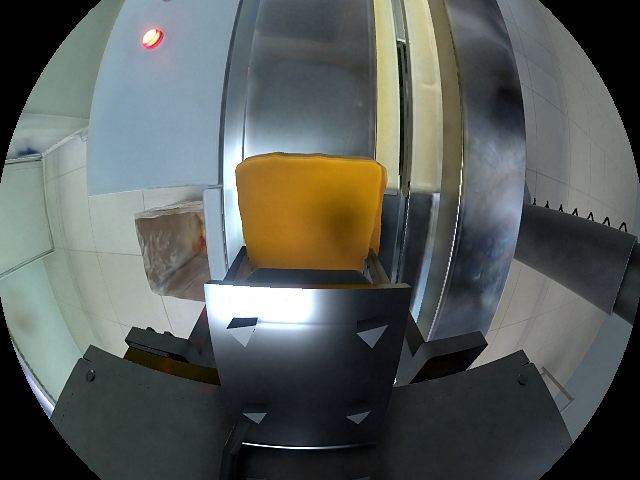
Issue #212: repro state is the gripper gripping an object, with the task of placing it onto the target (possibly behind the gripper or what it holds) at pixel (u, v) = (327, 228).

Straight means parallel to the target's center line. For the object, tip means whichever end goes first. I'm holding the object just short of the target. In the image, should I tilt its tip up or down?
Down

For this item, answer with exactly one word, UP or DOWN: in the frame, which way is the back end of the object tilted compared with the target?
DOWN

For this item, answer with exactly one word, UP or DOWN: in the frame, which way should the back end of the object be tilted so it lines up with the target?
UP

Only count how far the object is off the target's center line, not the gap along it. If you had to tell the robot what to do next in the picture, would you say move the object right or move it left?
I'd say move it right.

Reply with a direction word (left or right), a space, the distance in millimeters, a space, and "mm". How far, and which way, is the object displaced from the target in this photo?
left 12.5 mm

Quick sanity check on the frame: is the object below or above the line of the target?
Above

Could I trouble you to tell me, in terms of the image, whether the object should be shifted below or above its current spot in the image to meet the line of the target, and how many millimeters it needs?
Below, 6.2 mm

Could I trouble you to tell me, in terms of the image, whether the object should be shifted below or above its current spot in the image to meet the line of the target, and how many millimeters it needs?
Below, 6.2 mm
